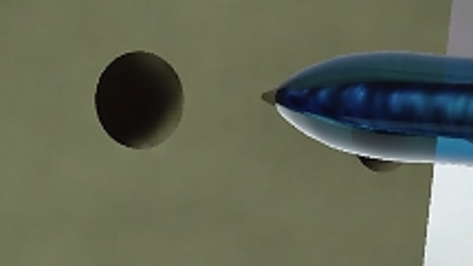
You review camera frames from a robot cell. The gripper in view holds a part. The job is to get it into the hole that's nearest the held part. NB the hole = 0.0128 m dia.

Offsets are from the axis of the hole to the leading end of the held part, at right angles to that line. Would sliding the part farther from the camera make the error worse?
Yes
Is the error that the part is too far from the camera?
Yes
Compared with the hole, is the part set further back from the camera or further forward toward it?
Further back
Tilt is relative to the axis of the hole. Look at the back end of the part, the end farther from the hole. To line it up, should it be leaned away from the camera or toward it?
Toward it
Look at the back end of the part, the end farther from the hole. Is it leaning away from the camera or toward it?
Away
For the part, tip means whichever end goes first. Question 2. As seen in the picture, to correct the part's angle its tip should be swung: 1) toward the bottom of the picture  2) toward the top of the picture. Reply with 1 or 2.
1
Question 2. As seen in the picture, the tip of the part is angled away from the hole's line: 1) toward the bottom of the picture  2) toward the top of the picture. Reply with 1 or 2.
2
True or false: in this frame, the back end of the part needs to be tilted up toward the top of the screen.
True
